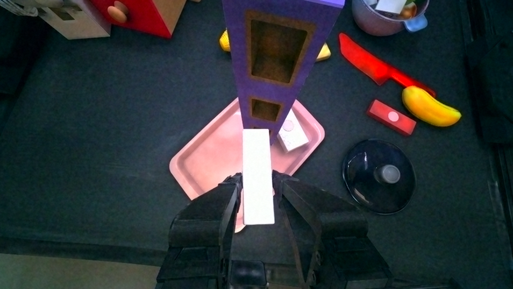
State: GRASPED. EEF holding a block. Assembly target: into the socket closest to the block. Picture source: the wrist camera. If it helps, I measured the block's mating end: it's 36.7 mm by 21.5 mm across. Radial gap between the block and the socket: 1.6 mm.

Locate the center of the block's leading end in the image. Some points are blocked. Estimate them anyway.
x=254, y=137

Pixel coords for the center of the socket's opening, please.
x=264, y=111

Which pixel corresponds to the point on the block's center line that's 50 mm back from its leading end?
x=256, y=194

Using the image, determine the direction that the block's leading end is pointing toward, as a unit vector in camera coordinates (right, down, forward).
[-0.03, -0.94, 0.35]

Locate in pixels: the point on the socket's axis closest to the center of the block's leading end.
x=258, y=137

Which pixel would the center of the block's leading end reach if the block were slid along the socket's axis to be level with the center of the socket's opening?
x=261, y=111

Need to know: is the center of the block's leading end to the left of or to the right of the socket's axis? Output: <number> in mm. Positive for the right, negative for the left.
-3.1

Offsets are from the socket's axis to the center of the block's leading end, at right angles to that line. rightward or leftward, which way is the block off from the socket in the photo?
leftward

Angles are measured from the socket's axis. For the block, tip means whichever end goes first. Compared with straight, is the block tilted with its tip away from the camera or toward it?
It's tilted with its tip away from the camera.

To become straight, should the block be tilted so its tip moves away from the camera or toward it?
It should be tilted so its tip moves toward the camera.

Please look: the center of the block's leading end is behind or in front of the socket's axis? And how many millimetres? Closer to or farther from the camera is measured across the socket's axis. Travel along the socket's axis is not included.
Hard to tell from this view: probably between 1.0 mm in front and 9.0 mm behind. I'd look again from closer, or from another side.

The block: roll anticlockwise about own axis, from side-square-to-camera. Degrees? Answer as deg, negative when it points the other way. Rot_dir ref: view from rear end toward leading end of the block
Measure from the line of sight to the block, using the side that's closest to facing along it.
-3
